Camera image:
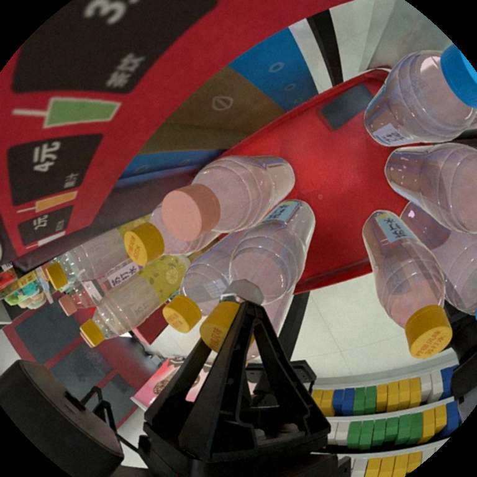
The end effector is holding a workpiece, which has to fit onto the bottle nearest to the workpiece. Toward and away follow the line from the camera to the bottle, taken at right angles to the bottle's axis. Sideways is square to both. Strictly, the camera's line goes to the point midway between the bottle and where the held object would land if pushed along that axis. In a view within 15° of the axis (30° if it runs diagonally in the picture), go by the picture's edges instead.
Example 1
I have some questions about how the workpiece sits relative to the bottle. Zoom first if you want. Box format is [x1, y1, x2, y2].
[170, 260, 270, 360]
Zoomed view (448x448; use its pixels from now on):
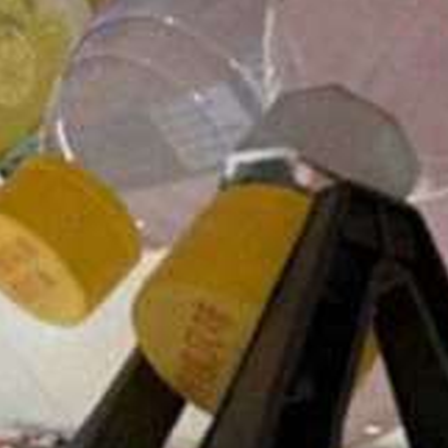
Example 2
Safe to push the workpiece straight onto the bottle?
Not yet. Move the workpiece 4.3 mm to the left and 3.4 mm toward the viewer. Then push it straight on.
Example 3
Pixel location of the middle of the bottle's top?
(295, 219)
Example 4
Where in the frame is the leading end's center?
(296, 274)
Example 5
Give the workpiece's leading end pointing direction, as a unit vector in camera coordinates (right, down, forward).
[0.44, -0.36, 0.82]
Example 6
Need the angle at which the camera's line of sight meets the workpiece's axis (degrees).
52.7
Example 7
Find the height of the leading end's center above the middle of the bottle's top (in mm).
5.4
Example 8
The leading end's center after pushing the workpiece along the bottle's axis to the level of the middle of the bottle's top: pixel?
(313, 248)
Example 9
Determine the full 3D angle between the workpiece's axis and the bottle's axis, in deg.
1.2
